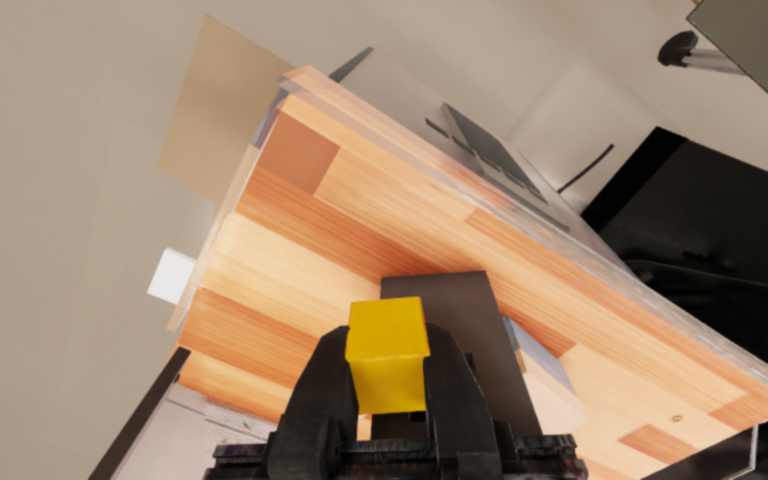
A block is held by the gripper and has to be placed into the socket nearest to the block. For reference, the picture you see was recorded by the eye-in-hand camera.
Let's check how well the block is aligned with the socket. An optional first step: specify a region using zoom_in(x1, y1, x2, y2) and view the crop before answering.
zoom_in(250, 180, 550, 480)
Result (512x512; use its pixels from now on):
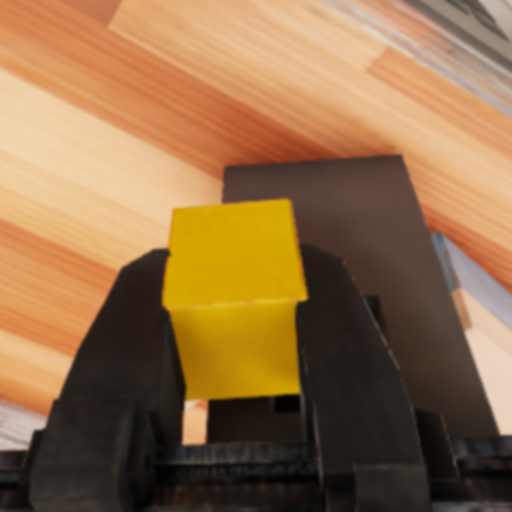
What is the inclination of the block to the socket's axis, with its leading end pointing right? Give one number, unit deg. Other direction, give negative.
-1
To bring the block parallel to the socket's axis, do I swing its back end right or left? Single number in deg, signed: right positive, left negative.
-1
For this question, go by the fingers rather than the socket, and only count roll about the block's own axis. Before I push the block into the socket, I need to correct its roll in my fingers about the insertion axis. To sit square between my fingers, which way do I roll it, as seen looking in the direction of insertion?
Clockwise
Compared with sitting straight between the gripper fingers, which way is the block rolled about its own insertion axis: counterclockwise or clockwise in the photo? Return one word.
counterclockwise
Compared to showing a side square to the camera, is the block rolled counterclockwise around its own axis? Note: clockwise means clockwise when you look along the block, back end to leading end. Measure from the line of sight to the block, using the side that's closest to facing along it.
No
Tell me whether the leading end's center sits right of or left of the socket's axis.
Left
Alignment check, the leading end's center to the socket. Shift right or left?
Right
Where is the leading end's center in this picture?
(245, 339)
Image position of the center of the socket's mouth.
(329, 349)
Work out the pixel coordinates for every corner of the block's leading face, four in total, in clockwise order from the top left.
(189, 294), (298, 286), (313, 394), (181, 403)
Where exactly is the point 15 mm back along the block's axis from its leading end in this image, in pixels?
(239, 294)
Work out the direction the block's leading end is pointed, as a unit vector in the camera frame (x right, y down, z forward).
[0.10, 0.86, 0.50]
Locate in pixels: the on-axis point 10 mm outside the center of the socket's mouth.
(328, 320)
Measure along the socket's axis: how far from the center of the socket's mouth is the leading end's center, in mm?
4.2 mm
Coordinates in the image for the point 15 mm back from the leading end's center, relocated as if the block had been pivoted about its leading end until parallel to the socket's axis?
(238, 295)
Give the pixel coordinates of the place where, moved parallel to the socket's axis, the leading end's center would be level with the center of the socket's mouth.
(246, 351)
